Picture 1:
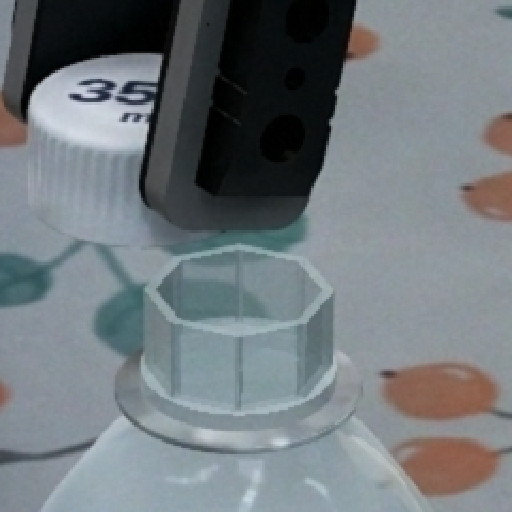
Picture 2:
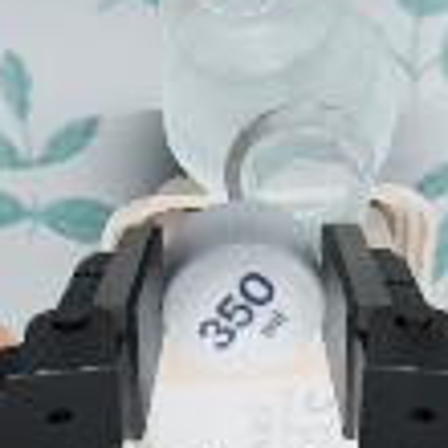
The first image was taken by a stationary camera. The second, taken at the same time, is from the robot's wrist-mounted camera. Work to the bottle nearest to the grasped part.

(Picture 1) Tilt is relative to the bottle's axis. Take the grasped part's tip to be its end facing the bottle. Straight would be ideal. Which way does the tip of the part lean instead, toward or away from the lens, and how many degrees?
Toward the lens, 2°
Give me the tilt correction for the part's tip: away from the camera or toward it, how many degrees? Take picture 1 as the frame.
Away from the camera, 2°
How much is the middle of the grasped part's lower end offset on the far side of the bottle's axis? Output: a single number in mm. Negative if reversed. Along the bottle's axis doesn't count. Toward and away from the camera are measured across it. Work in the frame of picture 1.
+9.7
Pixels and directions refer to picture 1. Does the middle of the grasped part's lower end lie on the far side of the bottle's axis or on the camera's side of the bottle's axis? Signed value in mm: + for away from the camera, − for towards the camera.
+9.7
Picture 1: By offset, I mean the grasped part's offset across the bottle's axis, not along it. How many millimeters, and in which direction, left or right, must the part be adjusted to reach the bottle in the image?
12.5 mm, right
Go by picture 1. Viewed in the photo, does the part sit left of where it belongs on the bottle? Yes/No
Yes
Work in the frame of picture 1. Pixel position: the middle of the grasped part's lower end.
[142, 198]
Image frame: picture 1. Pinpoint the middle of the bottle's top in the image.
[238, 289]
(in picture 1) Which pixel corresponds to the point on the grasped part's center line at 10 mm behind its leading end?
[142, 129]
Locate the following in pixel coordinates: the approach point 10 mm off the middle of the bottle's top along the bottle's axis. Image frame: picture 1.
[239, 222]
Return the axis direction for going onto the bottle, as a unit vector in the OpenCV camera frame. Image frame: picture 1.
[-0.04, 0.87, 0.49]
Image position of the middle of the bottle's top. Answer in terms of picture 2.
[310, 210]
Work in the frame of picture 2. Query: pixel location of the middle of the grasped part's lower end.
[240, 264]
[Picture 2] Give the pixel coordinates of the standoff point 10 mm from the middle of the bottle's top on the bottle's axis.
[318, 240]
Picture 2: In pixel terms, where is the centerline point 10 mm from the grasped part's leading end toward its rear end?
[242, 297]
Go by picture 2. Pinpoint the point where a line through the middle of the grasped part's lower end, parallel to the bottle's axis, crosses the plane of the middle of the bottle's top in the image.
[236, 239]
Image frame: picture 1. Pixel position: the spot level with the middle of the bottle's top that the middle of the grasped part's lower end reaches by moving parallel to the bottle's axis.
[142, 253]
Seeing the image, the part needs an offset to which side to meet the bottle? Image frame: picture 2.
The right
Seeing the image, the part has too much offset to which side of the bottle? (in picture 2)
The left
